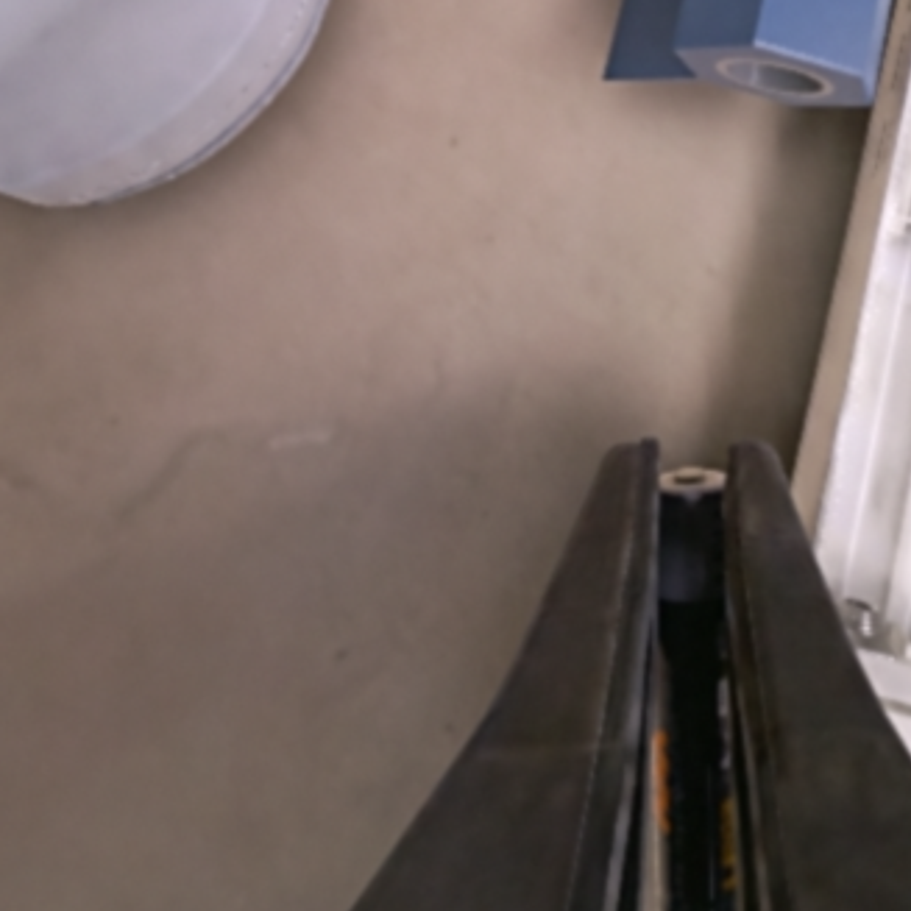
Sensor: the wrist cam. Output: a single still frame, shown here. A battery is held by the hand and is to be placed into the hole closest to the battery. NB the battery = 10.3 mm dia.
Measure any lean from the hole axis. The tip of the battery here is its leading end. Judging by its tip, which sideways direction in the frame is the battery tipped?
Left
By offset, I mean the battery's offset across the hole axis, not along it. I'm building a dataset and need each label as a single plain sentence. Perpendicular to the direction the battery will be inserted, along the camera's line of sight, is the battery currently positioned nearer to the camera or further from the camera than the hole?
It is positioned further from the camera.
